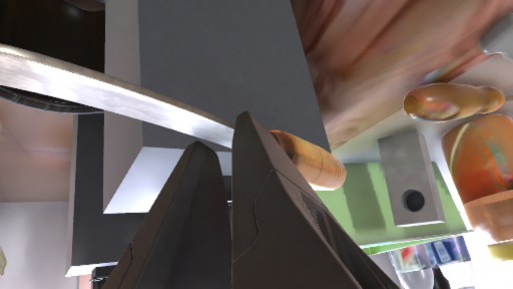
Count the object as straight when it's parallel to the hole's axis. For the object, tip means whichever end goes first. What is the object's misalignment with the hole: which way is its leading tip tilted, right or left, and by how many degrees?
Left, 9.9 degrees
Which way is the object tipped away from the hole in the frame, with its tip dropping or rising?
rising
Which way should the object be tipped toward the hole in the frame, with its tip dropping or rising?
dropping
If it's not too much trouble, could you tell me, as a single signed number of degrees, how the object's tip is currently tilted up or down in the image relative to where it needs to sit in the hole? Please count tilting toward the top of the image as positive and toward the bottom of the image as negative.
+3.6°
